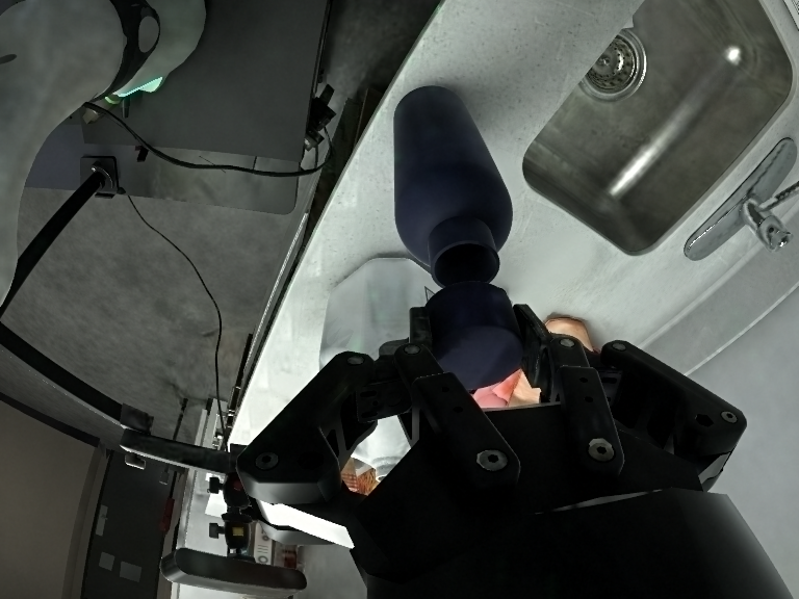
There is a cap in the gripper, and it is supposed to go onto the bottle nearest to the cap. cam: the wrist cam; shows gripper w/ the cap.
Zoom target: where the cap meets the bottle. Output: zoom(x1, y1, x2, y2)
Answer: zoom(360, 210, 580, 430)
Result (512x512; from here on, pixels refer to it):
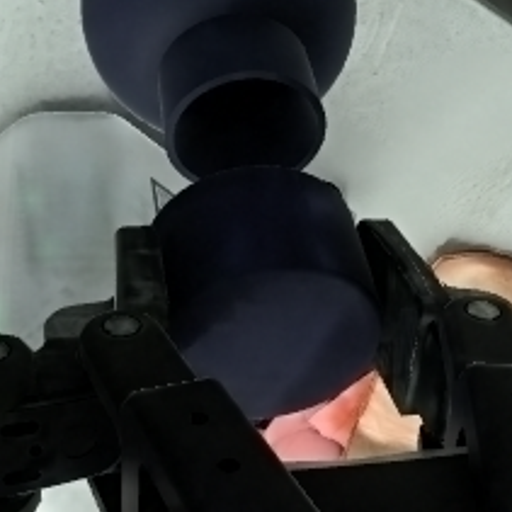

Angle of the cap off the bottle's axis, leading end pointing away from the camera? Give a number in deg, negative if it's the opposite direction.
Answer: +6

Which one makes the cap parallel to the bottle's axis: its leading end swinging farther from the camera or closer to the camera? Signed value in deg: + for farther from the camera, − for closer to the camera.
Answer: -6
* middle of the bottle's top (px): (246, 135)
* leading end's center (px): (249, 246)
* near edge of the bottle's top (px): (233, 72)
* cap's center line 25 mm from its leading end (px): (268, 343)
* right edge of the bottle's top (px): (327, 120)
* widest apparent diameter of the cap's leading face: 213 px
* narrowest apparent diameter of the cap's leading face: 152 px
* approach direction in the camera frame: [-0.02, -0.73, 0.68]
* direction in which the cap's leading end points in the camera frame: [-0.01, -0.66, 0.75]
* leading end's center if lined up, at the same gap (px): (267, 242)
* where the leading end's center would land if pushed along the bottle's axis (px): (230, 139)
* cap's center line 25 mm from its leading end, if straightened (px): (267, 351)
